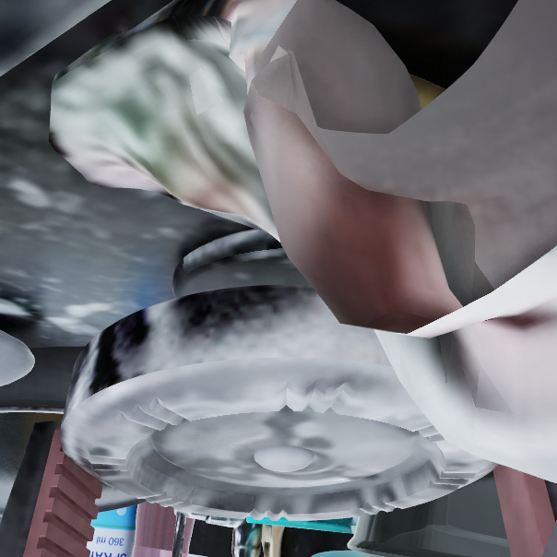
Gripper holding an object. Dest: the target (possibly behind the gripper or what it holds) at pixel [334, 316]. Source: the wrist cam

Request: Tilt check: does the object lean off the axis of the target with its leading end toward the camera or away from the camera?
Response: Away
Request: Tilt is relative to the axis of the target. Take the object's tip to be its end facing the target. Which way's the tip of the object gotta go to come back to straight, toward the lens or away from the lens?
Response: Toward
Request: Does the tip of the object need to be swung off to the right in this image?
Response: Yes.
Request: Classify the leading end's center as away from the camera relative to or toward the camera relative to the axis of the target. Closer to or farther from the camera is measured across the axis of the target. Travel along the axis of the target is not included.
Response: Toward
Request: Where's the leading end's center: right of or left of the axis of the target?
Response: Left
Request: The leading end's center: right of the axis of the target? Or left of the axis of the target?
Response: Left
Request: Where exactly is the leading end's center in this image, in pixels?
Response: [283, 399]
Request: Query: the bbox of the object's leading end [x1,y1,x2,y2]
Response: [73, 282, 499, 465]
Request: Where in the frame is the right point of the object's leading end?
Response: [491, 398]
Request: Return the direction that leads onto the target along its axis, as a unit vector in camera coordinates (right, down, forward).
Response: [0.08, -0.93, 0.36]
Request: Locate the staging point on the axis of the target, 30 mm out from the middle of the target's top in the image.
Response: [328, 463]
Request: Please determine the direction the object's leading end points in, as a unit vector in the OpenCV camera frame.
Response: [0.01, -0.81, 0.58]
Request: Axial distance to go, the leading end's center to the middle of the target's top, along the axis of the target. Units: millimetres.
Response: 19.7 mm
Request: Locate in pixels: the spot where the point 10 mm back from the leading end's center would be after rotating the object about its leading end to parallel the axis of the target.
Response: [279, 454]
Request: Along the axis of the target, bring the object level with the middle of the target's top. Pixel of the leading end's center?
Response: [290, 301]
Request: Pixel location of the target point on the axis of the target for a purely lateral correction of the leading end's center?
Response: [331, 410]
